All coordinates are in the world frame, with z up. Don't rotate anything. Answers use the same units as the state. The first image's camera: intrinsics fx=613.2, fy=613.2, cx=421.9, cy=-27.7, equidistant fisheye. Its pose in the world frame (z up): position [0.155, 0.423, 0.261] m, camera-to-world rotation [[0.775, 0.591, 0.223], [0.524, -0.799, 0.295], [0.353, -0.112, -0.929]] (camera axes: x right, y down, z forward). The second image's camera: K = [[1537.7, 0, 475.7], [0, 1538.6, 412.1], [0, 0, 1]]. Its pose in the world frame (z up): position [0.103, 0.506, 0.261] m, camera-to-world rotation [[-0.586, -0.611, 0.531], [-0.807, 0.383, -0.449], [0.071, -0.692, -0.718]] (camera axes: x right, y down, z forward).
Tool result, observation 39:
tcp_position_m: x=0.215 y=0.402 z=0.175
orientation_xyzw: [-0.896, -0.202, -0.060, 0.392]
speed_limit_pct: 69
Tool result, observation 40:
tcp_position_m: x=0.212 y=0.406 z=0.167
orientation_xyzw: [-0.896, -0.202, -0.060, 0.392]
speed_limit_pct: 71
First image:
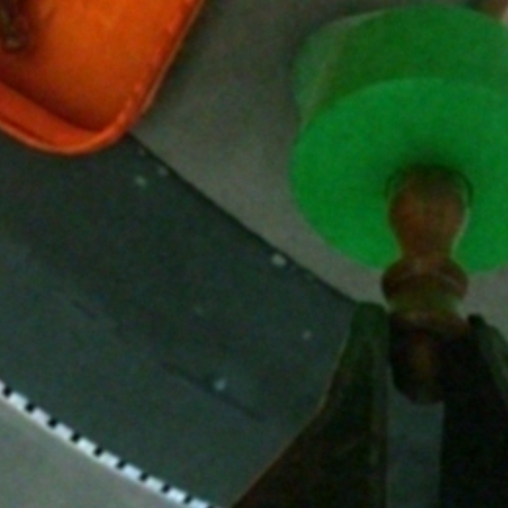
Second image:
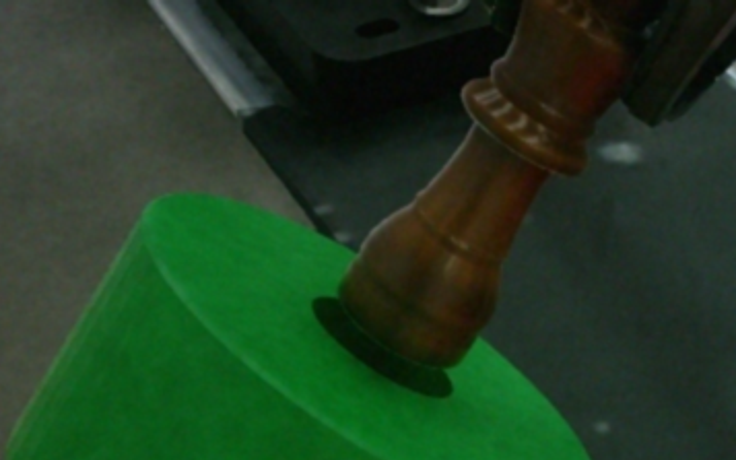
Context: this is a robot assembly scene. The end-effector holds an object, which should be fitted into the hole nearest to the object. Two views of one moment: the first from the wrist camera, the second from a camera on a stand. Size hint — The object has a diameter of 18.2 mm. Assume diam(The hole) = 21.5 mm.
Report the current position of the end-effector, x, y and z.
x=0.212 y=0.406 z=0.167
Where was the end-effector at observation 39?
x=0.215 y=0.402 z=0.175
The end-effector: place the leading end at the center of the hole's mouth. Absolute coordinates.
x=0.215 y=0.406 z=0.160
